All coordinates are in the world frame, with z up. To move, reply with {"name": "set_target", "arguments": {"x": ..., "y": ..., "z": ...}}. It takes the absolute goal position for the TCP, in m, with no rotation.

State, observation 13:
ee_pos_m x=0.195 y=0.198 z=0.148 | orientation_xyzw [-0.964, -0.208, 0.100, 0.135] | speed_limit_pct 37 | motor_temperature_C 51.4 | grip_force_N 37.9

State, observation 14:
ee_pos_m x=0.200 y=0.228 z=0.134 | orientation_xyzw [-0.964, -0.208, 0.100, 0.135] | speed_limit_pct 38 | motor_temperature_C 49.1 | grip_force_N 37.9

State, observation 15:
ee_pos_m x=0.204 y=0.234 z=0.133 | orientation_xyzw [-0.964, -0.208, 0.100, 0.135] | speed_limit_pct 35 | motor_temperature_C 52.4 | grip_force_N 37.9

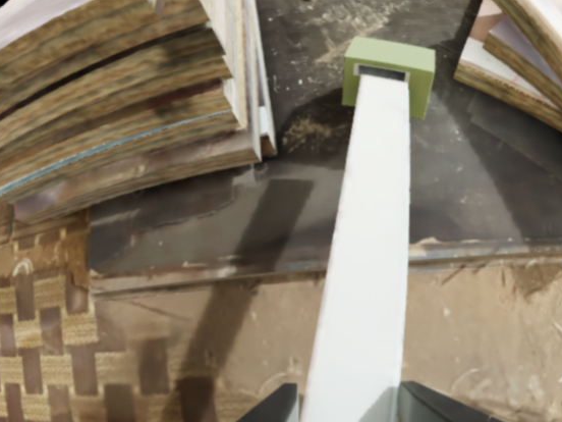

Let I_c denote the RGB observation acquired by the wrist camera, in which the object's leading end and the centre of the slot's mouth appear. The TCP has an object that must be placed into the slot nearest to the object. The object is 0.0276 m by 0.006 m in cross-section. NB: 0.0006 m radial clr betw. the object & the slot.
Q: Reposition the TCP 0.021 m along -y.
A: {"name": "set_target", "arguments": {"x": 0.204, "y": 0.213, "z": 0.133}}
